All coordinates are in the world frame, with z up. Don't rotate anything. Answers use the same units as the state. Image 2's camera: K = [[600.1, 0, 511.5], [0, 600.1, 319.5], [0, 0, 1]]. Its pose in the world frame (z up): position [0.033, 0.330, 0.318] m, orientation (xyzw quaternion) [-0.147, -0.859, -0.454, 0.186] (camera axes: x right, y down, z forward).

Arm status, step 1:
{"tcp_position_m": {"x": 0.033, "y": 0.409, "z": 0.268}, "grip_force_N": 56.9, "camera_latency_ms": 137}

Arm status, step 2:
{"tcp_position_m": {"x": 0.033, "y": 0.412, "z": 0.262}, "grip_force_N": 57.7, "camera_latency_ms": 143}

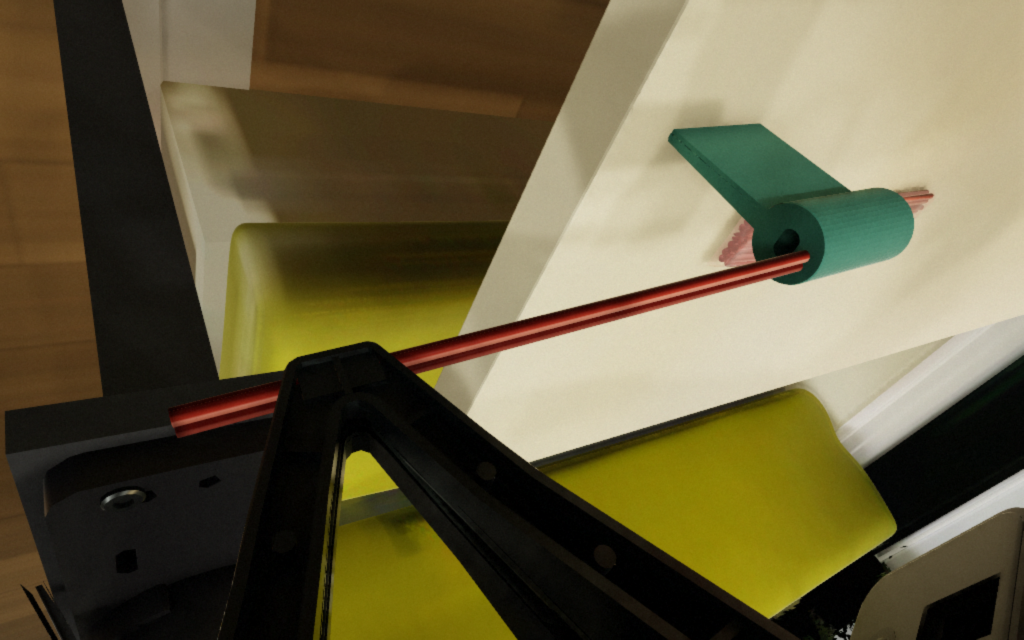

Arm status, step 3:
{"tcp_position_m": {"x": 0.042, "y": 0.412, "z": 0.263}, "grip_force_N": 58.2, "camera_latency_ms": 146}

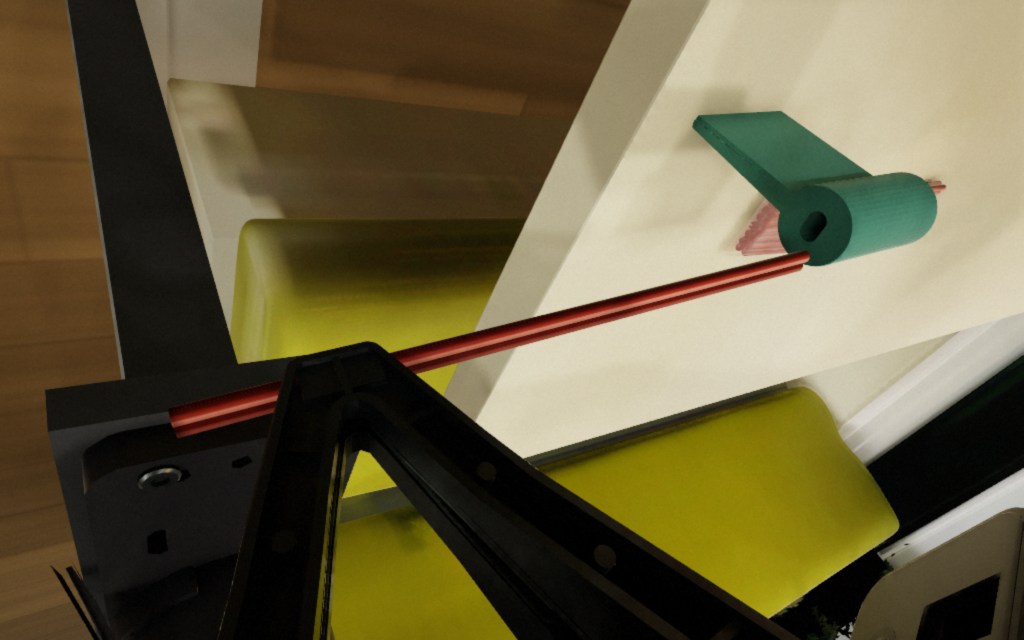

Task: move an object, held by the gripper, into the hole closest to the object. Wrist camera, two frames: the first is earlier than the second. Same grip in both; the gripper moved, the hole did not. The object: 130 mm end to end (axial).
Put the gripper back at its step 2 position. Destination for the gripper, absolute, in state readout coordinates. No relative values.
{"x": 0.033, "y": 0.412, "z": 0.262}
